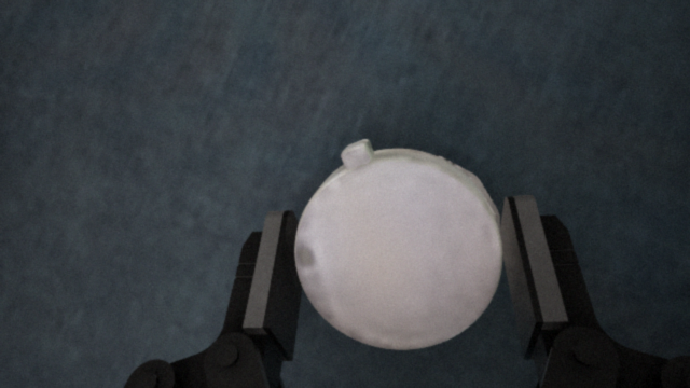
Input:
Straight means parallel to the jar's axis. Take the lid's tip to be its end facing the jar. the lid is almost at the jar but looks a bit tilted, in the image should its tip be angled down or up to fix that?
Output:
its tip should be angled down.
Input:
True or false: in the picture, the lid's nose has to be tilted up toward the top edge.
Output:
False
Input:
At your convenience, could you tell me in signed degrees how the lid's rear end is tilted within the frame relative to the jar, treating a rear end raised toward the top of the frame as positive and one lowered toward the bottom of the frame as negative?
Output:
-12°
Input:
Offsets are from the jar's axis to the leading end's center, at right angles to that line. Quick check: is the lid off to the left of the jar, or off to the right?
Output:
It's off to the left.
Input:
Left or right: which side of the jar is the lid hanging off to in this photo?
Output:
left
